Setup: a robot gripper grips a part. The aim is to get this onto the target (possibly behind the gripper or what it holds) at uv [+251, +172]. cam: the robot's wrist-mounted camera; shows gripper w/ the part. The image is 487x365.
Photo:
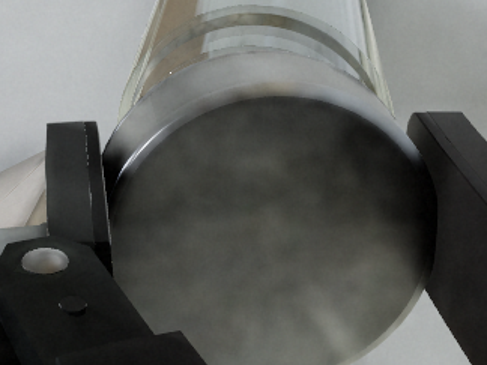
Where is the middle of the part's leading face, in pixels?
[252, 200]
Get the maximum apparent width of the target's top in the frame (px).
270
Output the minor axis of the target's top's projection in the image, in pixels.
242
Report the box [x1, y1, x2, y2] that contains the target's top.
[119, 45, 388, 290]
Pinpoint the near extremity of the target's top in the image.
[257, 45]
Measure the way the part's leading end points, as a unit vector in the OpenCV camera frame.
[-0.01, -0.32, 0.95]
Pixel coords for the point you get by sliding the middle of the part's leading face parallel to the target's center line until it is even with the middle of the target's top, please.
[253, 173]
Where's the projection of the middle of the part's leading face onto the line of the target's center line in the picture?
[250, 199]
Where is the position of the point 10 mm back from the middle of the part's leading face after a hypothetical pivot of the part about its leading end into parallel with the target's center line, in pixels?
[250, 232]
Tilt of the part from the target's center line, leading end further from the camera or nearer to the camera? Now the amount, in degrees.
1 deg nearer
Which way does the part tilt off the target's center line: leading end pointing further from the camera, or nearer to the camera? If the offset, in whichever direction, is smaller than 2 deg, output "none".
none
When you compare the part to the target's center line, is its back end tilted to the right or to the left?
Right
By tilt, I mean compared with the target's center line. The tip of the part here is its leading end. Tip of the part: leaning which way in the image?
Left
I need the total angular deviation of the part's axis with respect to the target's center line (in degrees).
12
